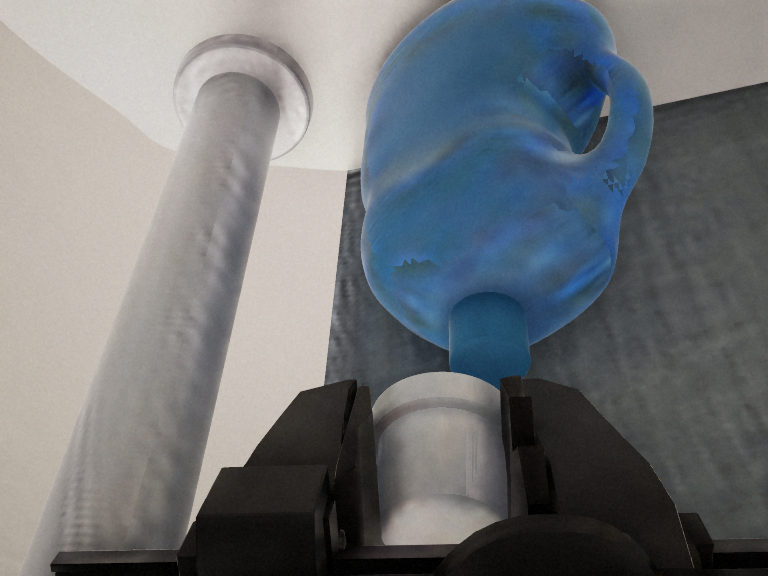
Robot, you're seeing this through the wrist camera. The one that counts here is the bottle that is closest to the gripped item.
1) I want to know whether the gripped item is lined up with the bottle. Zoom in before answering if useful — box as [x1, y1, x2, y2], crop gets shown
[200, 206, 570, 576]
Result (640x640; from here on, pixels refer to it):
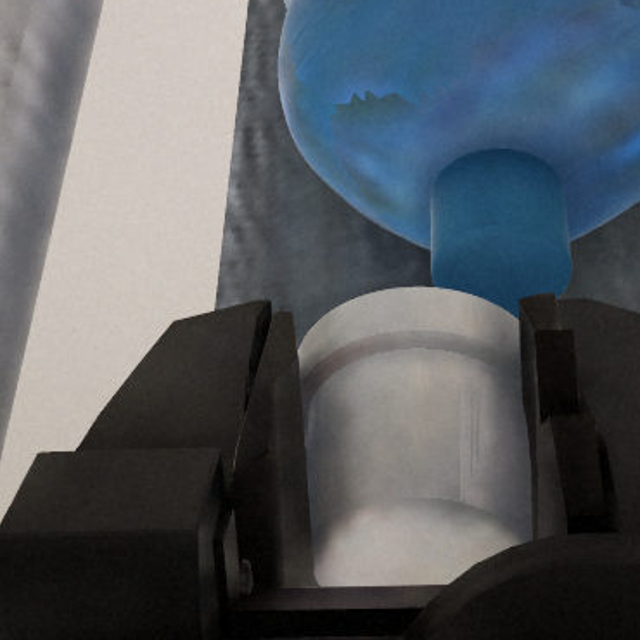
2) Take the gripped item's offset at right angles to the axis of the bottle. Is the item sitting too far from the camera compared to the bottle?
No
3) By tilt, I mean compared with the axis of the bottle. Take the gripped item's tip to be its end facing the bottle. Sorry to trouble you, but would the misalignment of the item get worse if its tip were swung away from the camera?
Yes
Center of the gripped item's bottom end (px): (419,372)
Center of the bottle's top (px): (501,275)
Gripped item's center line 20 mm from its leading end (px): (419,537)
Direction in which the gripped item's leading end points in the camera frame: [0.05, -0.63, 0.77]
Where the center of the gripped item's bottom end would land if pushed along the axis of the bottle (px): (418,259)
